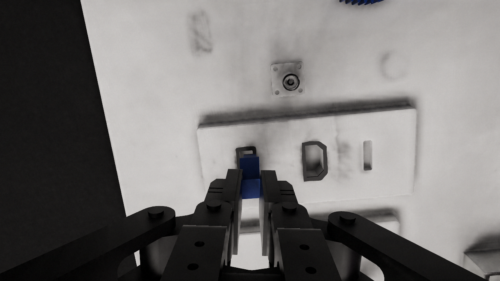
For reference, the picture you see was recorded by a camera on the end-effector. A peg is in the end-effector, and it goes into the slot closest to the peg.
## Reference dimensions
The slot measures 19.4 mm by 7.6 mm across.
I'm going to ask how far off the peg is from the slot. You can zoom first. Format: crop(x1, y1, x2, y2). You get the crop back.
crop(200, 130, 300, 230)
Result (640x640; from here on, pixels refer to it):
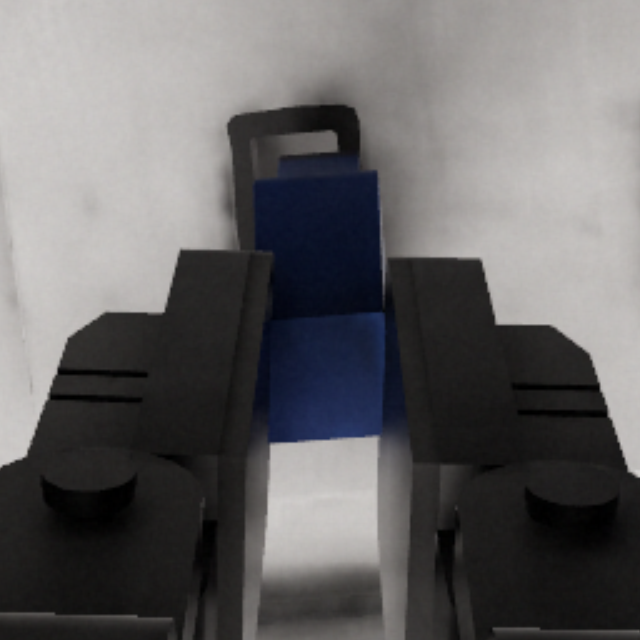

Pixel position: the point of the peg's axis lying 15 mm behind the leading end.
[326, 322]

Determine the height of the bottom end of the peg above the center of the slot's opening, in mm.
3.8

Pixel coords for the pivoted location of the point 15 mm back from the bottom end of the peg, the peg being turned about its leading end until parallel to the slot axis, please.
[327, 324]

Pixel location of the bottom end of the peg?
[327, 256]

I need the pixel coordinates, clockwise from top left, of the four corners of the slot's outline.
[247, 136], [337, 128], [357, 341], [270, 349]

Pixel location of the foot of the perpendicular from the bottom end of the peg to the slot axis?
[303, 255]

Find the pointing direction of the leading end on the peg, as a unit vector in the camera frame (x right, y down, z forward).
[0.01, -0.26, 0.97]

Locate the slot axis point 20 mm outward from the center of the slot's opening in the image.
[300, 330]

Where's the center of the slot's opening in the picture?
[303, 240]

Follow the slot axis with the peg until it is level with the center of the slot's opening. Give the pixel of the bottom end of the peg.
[327, 241]

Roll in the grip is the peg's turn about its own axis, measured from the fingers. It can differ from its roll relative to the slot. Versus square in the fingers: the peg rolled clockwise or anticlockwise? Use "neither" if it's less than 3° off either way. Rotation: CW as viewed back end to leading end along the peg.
anticlockwise
